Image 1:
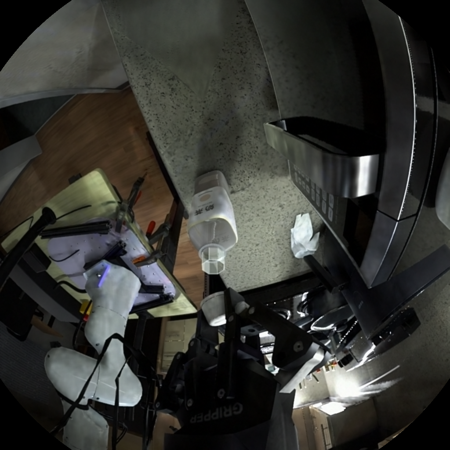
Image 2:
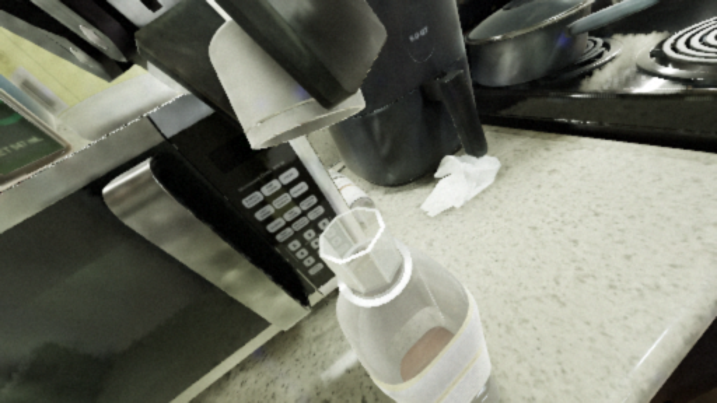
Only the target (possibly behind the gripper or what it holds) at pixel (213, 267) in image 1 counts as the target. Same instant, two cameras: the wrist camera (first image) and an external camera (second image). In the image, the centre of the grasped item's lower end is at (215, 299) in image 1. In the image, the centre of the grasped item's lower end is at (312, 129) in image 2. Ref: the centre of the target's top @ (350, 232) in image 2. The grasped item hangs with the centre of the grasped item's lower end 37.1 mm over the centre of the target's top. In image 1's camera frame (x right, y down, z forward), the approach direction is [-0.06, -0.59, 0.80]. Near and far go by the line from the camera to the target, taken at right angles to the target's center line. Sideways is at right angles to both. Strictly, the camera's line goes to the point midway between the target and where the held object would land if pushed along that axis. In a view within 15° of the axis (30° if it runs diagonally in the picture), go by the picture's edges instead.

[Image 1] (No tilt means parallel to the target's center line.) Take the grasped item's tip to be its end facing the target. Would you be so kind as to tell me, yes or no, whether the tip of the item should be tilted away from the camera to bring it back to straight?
Yes
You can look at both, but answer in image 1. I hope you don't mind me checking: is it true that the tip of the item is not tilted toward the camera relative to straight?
No
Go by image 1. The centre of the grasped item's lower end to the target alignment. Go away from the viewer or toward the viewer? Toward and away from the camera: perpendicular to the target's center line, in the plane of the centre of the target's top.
toward
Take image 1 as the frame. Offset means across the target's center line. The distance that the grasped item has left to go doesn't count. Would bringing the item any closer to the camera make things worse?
No
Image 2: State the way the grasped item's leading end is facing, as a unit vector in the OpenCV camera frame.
[0.38, 0.89, 0.25]
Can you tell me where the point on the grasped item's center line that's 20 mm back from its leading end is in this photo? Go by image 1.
(223, 316)
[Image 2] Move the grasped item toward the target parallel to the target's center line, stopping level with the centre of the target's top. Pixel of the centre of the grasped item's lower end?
(365, 222)
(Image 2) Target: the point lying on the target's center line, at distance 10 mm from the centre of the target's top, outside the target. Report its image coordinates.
(337, 212)
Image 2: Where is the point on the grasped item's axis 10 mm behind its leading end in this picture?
(295, 91)
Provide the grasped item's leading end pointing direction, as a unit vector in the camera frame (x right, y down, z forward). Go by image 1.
[-0.40, -0.60, 0.69]
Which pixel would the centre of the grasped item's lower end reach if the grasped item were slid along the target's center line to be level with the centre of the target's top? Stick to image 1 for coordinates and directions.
(214, 270)
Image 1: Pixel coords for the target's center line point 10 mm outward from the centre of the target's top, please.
(213, 274)
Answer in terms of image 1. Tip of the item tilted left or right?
Left
